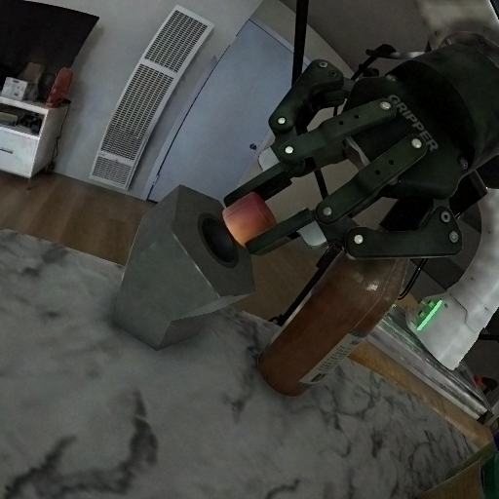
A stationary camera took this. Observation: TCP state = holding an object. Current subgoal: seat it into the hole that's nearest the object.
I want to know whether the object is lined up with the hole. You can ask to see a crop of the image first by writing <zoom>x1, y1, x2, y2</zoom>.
<zoom>160, 170, 280, 290</zoom>
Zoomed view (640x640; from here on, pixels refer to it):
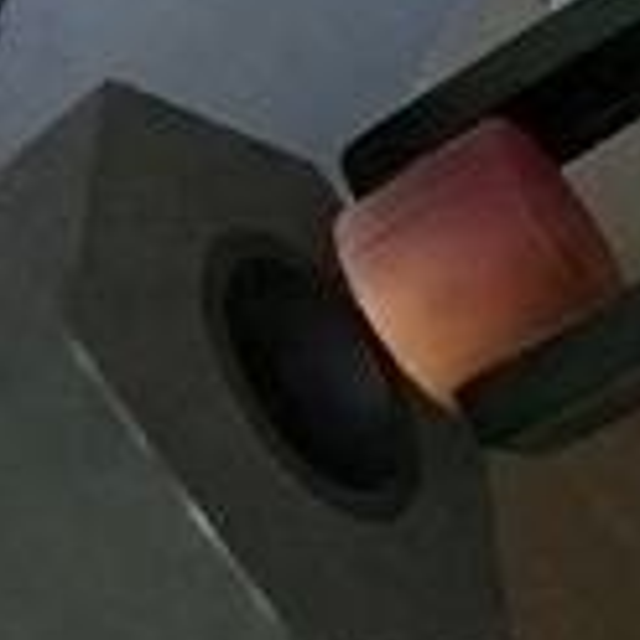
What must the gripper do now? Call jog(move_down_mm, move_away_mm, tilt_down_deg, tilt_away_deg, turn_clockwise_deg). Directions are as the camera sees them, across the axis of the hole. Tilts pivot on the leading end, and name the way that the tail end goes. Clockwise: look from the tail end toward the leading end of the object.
jog(0.2, -0.7, 1, -4, 0)
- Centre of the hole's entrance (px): [317, 371]
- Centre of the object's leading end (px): [410, 312]
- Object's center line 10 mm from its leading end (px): [489, 261]
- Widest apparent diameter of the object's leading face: 241 px
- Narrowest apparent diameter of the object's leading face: 74 px
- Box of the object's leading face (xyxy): [333, 211, 480, 417]
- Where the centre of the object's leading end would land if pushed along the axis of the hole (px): [319, 368]
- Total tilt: 5 deg
